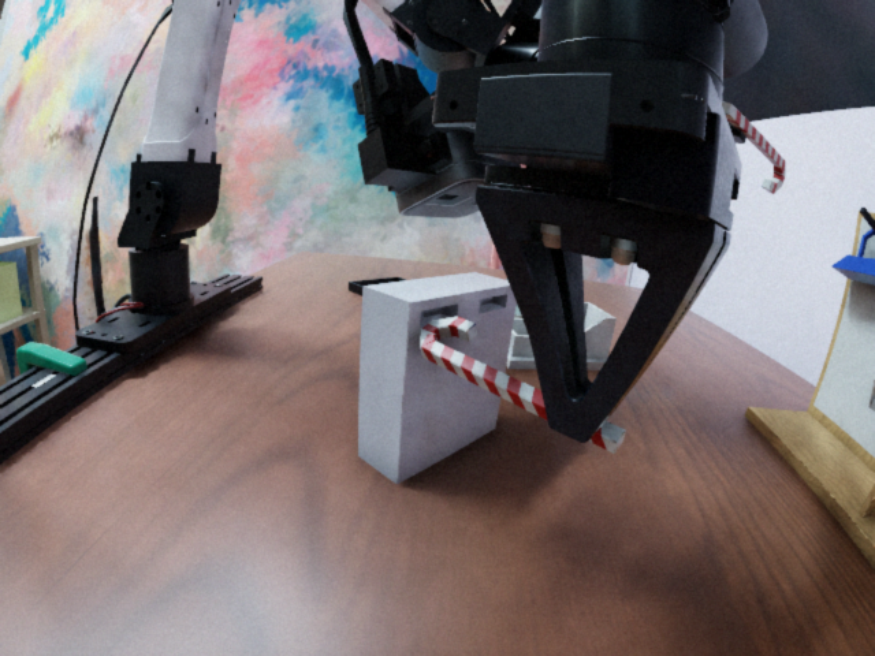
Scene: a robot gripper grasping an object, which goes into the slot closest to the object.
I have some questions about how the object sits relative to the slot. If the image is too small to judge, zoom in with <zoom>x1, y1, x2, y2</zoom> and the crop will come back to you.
<zoom>370, 230, 620, 480</zoom>
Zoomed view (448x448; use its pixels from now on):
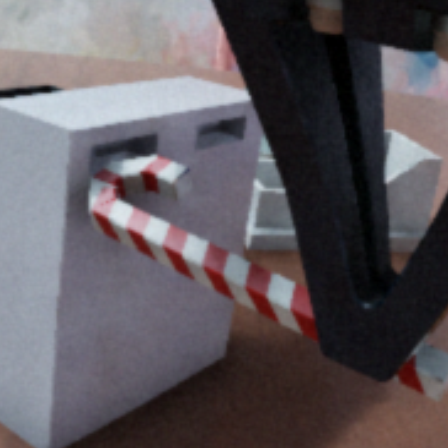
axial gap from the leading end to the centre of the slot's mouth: 0.9 mm
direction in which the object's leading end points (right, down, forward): [-0.71, -0.32, 0.62]
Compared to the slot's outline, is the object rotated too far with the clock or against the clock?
against
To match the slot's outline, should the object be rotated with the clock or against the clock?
with
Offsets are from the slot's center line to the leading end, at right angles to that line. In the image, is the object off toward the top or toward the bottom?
Bottom
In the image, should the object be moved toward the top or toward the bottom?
Top
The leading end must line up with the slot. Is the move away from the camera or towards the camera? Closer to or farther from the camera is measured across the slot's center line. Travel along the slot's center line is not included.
away
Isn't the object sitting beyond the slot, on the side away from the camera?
No
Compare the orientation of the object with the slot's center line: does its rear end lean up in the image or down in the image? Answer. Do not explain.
down
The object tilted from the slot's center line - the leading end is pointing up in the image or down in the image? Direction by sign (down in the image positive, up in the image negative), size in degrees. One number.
-3
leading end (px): (102, 180)
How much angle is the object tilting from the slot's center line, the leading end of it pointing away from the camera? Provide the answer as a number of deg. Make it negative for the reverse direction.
0
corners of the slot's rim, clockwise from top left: (91, 146), (158, 132), (155, 160), (88, 176)
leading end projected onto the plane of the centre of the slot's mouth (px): (99, 179)
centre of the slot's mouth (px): (125, 153)
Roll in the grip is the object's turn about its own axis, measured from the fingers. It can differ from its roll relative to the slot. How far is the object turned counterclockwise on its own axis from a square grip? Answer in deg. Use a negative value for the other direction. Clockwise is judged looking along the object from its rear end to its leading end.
25
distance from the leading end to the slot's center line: 10.1 mm
